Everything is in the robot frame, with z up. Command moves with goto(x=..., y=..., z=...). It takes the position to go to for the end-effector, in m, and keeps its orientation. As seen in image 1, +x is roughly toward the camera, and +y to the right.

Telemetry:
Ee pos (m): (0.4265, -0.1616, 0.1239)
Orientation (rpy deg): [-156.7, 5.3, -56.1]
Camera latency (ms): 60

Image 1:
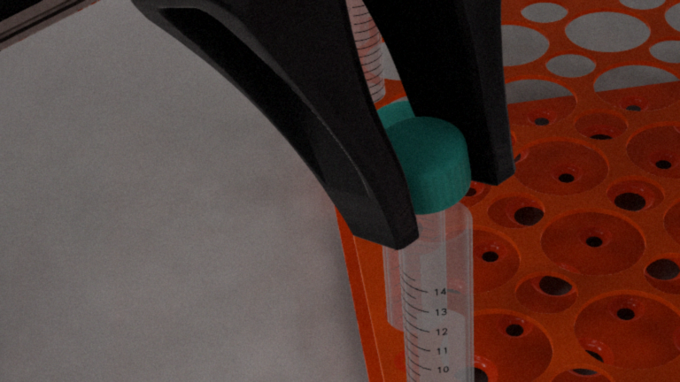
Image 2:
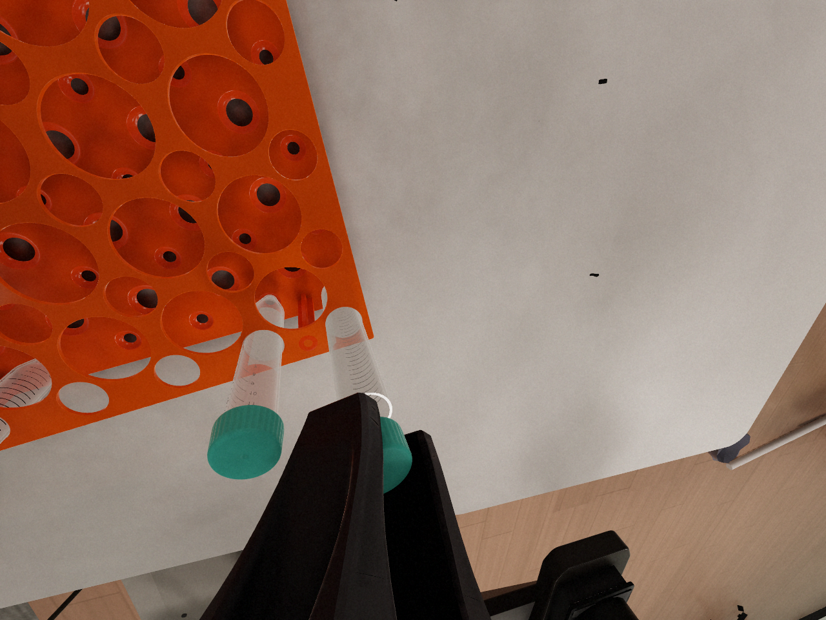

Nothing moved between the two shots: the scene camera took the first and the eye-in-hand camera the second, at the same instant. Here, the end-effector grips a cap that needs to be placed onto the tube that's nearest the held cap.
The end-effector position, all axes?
(0.4265, -0.1616, 0.1239)

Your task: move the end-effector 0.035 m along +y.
goto(x=0.4265, y=-0.1266, z=0.1239)

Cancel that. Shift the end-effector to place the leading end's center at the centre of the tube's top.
goto(x=0.4280, y=-0.1595, z=0.1139)
